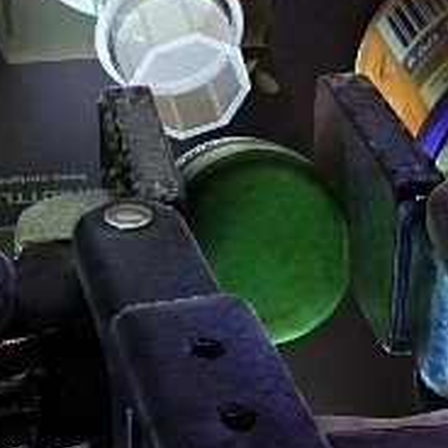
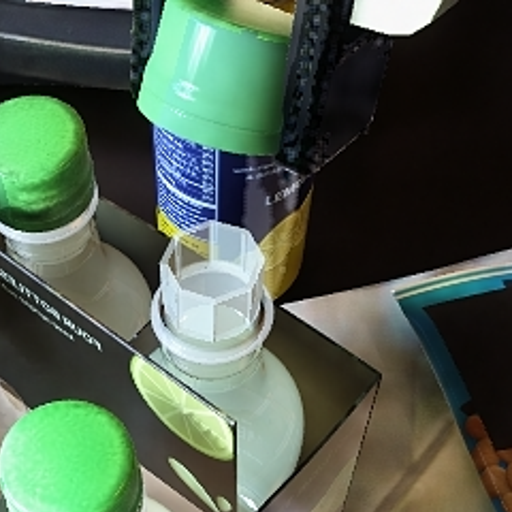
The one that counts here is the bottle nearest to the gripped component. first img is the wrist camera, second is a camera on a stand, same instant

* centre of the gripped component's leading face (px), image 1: (237, 229)
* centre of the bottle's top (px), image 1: (189, 87)
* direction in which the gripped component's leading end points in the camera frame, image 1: [-0.07, -0.02, 1.00]
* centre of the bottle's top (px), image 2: (212, 260)
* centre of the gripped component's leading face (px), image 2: (212, 123)
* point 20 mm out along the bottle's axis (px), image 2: (213, 192)
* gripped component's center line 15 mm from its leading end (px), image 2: (241, 29)
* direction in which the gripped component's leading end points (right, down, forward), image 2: [-0.23, 0.78, 0.58]
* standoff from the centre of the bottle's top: 36 mm
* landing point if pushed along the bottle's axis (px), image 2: (211, 259)
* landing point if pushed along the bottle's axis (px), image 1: (187, 86)
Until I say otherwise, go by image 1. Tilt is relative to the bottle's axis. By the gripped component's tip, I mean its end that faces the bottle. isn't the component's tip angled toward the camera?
no
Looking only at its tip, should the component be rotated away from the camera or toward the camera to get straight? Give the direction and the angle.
Toward the camera, 32°
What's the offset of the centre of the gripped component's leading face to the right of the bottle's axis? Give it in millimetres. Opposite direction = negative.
0
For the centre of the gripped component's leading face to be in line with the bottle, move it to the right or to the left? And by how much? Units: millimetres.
0 mm
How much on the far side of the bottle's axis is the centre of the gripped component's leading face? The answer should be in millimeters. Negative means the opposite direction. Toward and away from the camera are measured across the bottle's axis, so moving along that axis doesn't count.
0
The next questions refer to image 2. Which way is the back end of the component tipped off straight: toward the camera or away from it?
The back end is tipped away from the camera.
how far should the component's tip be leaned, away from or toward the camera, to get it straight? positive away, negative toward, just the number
+28°
